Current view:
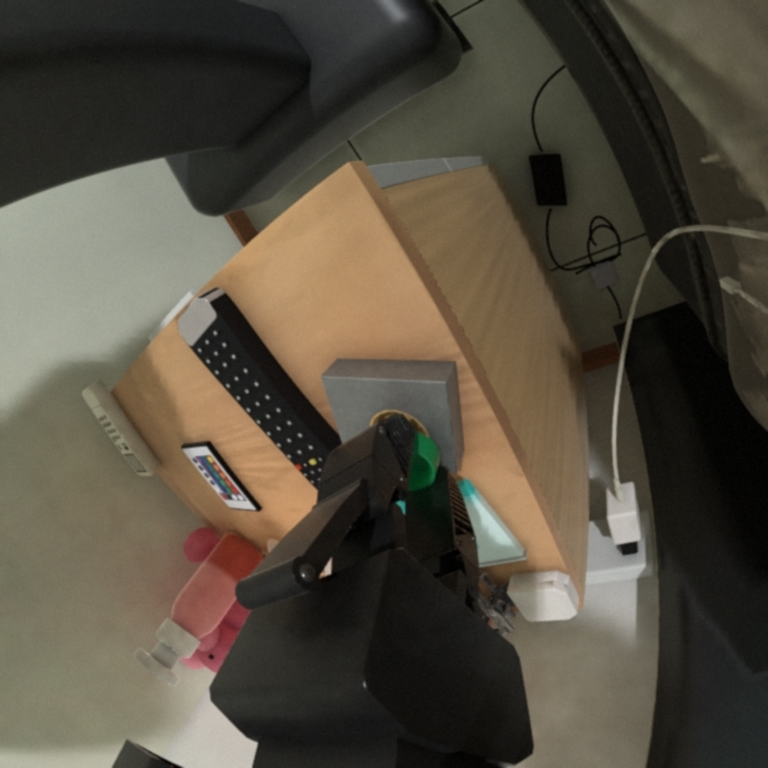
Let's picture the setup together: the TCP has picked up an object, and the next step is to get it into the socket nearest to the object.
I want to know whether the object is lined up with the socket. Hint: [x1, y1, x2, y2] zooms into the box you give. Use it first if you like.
[320, 380, 470, 530]
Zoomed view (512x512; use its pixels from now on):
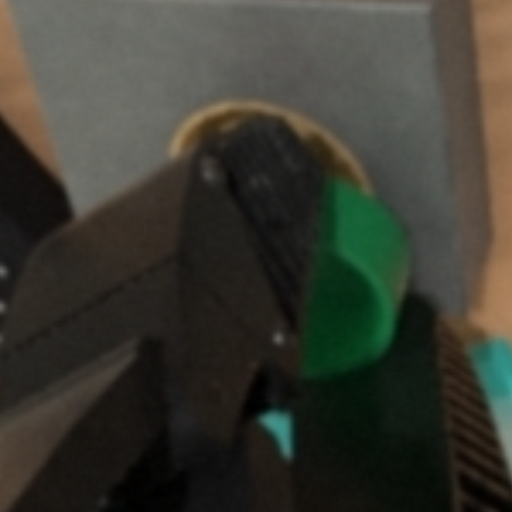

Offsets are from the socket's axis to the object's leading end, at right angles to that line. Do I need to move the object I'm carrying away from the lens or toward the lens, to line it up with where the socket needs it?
I need to move it toward the lens.

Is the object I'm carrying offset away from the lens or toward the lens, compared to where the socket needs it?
It's offset away from the lens.

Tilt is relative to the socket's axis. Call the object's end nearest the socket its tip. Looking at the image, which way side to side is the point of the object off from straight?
Left

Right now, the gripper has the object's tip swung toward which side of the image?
Left

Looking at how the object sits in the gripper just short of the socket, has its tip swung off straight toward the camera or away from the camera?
Its tip has swung 5.2° away from the camera.

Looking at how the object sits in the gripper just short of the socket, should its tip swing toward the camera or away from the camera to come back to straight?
Its tip should swing 5.2° toward the camera.
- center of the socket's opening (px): (269, 190)
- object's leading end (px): (317, 244)
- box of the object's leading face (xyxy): [226, 168, 410, 313]
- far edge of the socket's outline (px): (241, 249)
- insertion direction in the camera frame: [0.37, -0.54, 0.76]
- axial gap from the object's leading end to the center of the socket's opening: 5 mm
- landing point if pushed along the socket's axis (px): (327, 224)
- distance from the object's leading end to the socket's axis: 11 mm
